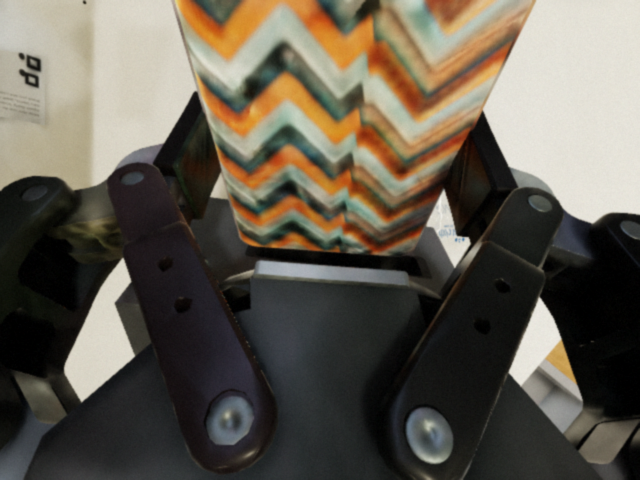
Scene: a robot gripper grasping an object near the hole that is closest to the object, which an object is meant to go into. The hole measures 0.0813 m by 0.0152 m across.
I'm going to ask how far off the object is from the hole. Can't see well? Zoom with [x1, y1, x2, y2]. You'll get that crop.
[150, 0, 530, 380]
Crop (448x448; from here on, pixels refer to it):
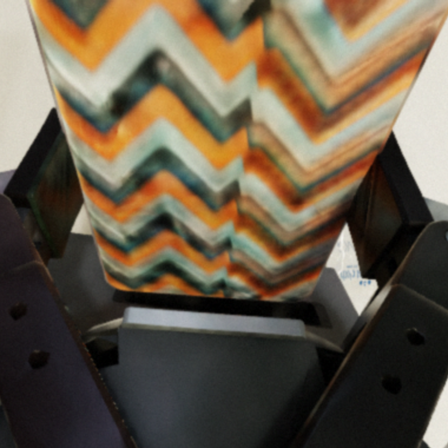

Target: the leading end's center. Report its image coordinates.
[207, 284]

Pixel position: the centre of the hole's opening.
[224, 302]

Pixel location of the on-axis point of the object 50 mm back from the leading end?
[216, 182]

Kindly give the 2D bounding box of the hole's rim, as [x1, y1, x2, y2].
[123, 279, 321, 326]

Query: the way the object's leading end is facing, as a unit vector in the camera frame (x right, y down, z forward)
[-0.04, 0.61, 0.79]

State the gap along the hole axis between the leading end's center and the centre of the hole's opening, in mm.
6.8 mm

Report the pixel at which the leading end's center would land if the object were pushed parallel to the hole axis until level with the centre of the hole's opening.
[205, 297]

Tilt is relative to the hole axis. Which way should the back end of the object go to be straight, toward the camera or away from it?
Away from the camera, by 17°.

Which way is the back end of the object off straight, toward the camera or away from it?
Toward the camera, by 17°.

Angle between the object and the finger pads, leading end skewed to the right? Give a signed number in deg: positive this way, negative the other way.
0

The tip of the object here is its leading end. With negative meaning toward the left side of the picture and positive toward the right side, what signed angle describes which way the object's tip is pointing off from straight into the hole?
+3°

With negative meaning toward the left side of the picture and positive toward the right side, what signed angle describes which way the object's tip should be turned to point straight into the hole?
-3°

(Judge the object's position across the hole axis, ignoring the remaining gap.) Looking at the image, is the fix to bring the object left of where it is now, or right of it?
The fix is to bring it right.

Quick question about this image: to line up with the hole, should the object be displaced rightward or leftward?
It should be displaced rightward.
